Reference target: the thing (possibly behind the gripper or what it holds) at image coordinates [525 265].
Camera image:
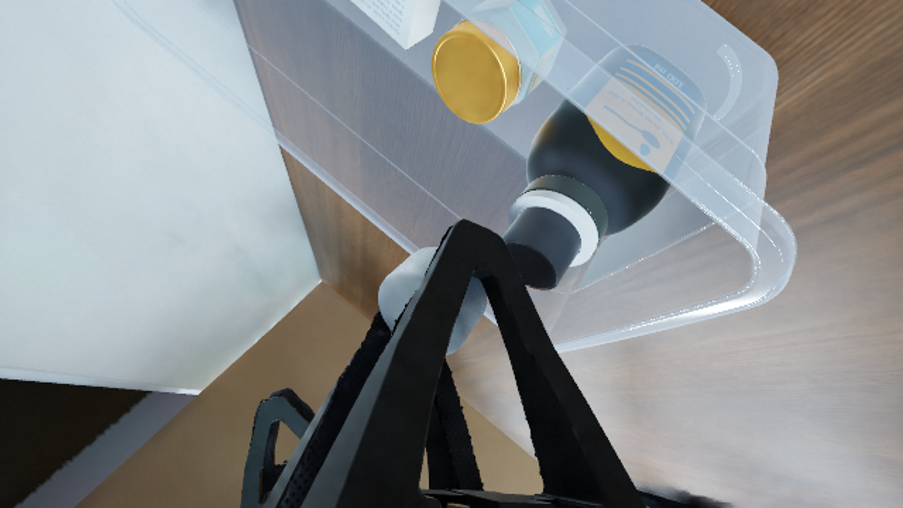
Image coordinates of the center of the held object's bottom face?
[444, 288]
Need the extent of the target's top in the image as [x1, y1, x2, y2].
[494, 237, 559, 290]
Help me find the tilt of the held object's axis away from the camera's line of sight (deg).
45°
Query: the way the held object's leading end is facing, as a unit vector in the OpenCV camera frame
[0.46, -0.46, 0.76]
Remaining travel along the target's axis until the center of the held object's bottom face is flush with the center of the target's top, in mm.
17.2 mm
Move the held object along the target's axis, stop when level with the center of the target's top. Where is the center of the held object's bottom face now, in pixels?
[473, 252]
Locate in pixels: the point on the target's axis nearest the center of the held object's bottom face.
[496, 306]
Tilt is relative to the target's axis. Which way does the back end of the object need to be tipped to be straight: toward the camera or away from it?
The back end needs to be tipped away from the camera.
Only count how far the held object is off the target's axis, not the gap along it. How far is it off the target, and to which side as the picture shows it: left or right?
15.8 mm to the left
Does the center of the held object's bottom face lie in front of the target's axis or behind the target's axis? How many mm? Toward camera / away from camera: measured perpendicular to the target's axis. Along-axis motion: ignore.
Behind, 13.3 mm
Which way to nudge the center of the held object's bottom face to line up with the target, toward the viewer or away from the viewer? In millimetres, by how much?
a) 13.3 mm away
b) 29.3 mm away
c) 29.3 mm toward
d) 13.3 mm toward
d
